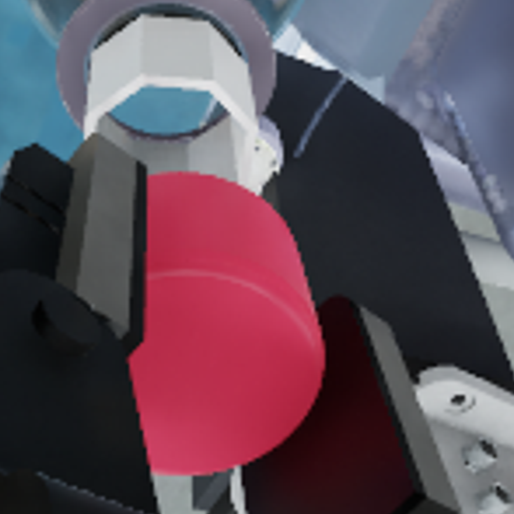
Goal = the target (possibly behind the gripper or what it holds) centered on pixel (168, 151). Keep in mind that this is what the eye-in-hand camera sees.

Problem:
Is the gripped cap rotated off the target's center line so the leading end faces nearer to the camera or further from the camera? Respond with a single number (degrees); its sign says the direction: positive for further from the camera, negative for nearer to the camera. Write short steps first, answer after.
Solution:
Leading end at (179, 281)
20 mm back along its center line: (186, 378)
If it were straight, that would be at (184, 401)
The difference has a component of 21.3 px nearer to the camera
At about 6.21 px/mm, that's 21.3 / 6.21 = 3.4 mm
Its rear end leans asin(3.4 / 20) = 10° that way, so its leading end points further from the camera
Answer: 10

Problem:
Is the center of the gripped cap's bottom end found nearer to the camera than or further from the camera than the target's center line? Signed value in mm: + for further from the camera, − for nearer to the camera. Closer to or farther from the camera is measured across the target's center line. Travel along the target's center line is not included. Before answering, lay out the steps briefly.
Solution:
Leading end at (179, 281), target at (168, 151)
Gap along the axis ≈ 19.9 mm
Pushed straight on, it lands at (175, 187)
Its miss has a component of 35.8 px further from the camera
Scale that way ≈ 5.95 px/mm
Offset = 35.8 / 5.95 = 6.0 mm
Answer: 6.0

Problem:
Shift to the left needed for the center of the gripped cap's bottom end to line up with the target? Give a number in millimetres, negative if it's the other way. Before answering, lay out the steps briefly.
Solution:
Leading end at (179, 281), target at (168, 151)
Gap along the axis ≈ 19.9 mm
Pushed straight on, it lands at (175, 187)
Its miss has a component of 5.1 px to the right
Scale that way ≈ 7.28 px/mm
Offset = 5.1 / 7.28 = 0.7 mm
Answer: 0.7
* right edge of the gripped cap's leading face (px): (300, 275)
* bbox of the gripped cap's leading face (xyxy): [56, 171, 300, 379]
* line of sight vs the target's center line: 34°
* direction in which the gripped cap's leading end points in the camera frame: [-0.06, -0.32, 0.95]
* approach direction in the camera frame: [-0.05, -0.48, 0.88]
